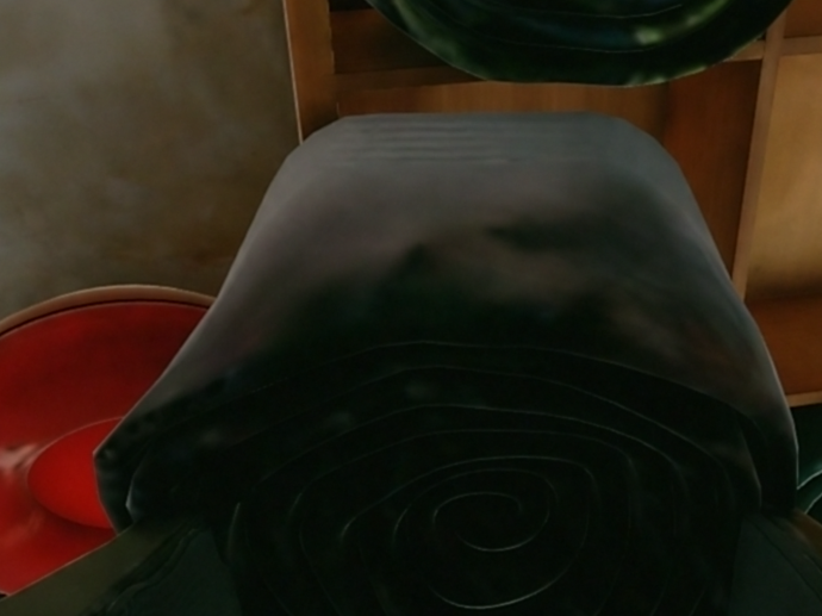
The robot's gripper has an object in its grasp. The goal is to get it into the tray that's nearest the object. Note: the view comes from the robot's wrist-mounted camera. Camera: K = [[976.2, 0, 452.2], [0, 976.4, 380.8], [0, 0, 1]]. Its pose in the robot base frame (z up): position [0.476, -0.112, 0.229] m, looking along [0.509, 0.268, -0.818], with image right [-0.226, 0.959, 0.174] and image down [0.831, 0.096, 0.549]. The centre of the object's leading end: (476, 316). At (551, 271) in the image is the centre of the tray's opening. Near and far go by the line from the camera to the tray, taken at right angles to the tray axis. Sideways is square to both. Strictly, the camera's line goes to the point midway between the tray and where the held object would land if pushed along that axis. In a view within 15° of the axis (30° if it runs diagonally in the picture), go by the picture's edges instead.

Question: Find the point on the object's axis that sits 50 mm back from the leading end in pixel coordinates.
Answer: (473, 486)
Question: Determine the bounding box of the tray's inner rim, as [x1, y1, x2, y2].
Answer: [335, 56, 767, 451]
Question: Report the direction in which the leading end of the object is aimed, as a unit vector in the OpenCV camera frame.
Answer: [0.03, -0.57, 0.82]
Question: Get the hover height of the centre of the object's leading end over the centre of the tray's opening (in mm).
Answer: 14.5 mm
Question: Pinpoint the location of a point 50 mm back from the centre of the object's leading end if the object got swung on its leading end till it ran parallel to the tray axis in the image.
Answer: (540, 480)
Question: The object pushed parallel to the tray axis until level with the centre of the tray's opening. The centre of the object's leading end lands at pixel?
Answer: (462, 281)
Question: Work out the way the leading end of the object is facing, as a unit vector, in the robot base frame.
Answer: [-0.06, 0.19, -0.98]
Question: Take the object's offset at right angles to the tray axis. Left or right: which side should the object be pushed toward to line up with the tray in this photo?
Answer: right
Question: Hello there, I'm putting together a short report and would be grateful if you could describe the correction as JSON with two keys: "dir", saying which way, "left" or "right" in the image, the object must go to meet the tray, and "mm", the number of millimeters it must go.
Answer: {"dir": "right", "mm": 17.3}
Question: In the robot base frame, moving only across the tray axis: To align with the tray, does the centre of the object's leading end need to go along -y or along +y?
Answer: +y
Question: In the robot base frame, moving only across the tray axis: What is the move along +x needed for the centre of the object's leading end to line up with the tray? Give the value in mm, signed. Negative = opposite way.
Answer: -4.9
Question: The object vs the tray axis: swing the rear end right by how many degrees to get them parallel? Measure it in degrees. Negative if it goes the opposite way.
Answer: 11
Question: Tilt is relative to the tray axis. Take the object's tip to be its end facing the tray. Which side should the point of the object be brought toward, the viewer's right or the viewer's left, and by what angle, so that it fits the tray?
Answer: The viewer's left, 11°
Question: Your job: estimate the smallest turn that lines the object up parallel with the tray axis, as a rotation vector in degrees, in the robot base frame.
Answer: [-11, -3, 0]
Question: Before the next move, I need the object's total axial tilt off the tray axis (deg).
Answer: 12°
